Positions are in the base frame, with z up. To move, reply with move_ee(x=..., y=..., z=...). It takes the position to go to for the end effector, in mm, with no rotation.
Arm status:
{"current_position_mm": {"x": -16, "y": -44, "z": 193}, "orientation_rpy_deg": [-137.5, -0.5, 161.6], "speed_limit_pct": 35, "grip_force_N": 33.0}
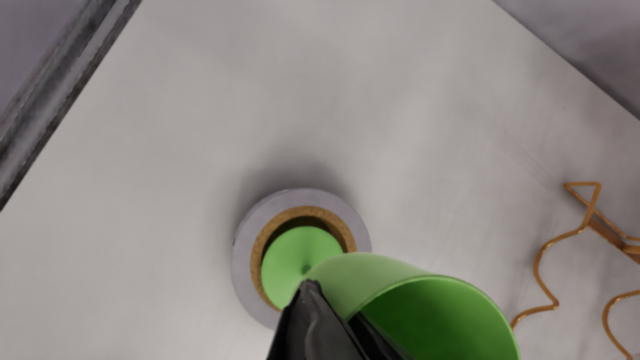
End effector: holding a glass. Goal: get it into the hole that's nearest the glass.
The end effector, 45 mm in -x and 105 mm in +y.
move_ee(x=-61, y=61, z=193)

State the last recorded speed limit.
35%
